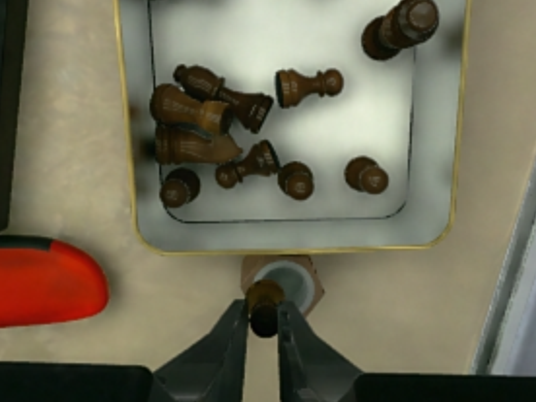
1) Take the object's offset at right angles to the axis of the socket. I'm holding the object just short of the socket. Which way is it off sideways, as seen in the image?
Left.
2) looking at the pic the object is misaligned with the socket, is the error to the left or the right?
to the left
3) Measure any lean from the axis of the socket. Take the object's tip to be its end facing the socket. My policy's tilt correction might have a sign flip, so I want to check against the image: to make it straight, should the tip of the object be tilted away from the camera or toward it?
The tip should be tilted toward the camera.
